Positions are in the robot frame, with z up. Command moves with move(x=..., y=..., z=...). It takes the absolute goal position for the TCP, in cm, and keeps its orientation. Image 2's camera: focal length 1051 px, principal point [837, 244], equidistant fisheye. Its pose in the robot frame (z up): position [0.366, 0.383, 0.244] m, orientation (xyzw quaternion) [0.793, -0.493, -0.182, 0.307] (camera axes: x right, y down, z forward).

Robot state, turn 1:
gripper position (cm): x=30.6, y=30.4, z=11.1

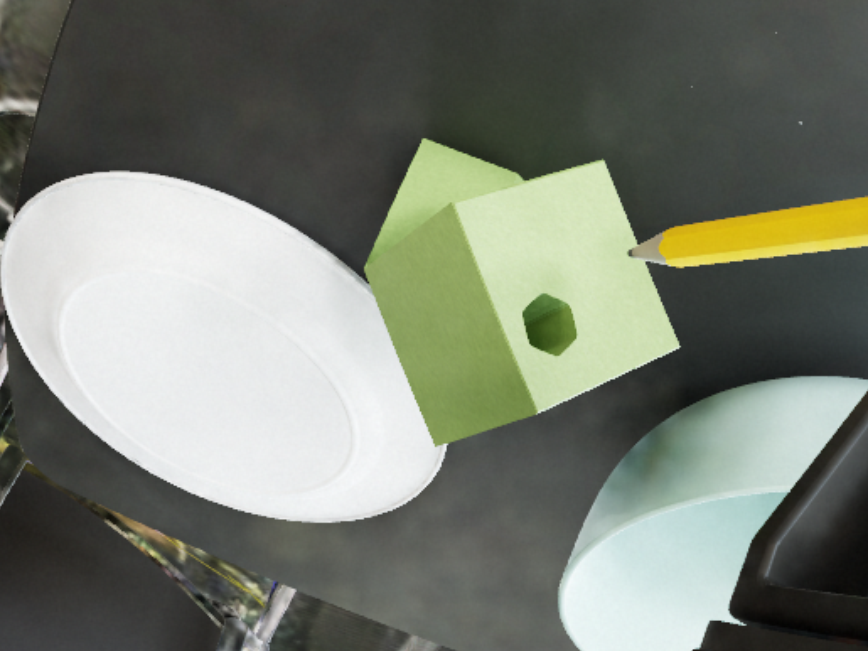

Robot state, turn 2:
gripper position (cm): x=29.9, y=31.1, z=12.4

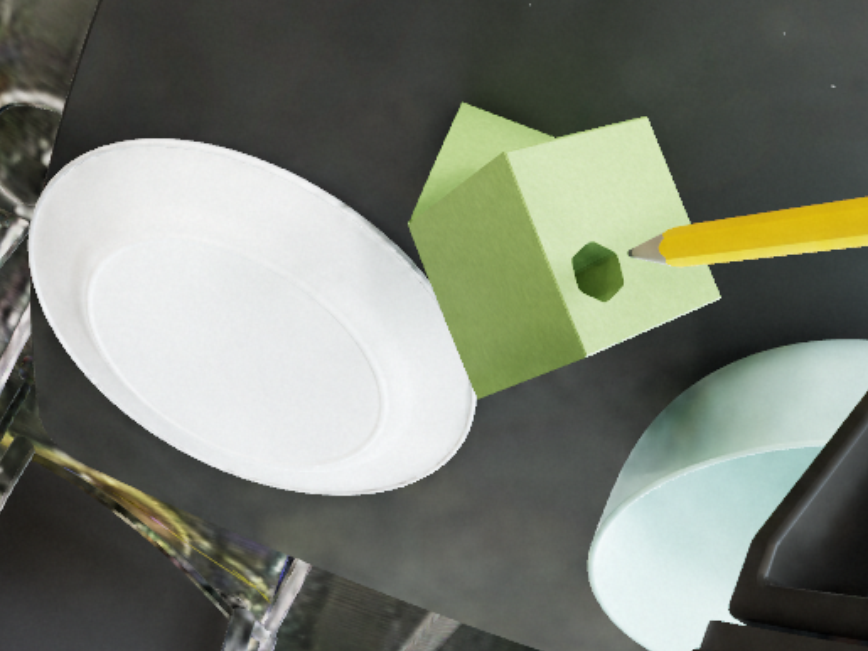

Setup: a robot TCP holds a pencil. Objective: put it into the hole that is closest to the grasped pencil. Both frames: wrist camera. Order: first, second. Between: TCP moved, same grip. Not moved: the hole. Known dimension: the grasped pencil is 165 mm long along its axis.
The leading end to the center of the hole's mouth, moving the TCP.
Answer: move(x=28.6, y=31.5, z=11.8)

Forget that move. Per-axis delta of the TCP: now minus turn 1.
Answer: x=-0.7, y=0.7, z=1.3

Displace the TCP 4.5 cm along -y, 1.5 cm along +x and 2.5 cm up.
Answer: move(x=31.4, y=26.6, z=14.9)
